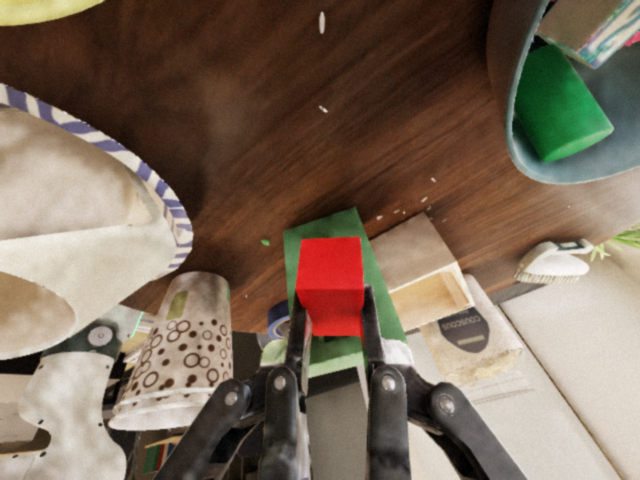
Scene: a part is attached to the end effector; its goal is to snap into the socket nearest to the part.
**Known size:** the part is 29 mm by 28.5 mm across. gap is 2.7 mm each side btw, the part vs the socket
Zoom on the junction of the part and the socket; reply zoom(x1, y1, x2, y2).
zoom(260, 250, 430, 420)
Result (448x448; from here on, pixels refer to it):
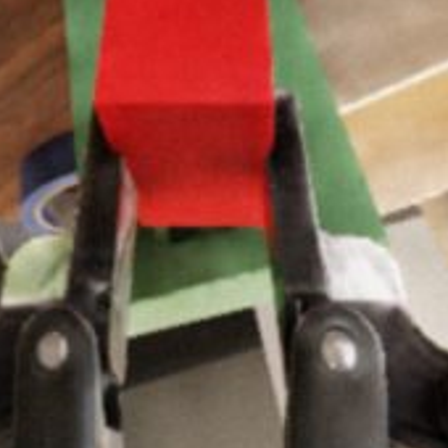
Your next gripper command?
Swing the part's back end 11 degrees left, pivoting on its leading end. Turn it 12 degrees counterclockwise, as seen from its back end. Shift the part 4.3 mm up in the image. Then slide it straight in.
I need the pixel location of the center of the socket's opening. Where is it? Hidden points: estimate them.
(209, 164)
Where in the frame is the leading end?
(203, 167)
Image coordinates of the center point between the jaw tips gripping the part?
(195, 113)
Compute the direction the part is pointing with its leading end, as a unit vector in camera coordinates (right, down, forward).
[0.11, 0.64, 0.76]
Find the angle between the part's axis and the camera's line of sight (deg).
23
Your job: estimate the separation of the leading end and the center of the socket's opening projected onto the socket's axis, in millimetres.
9.4
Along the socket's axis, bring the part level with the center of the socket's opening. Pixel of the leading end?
(212, 180)
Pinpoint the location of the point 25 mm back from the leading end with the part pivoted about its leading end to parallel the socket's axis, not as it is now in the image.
(175, 124)
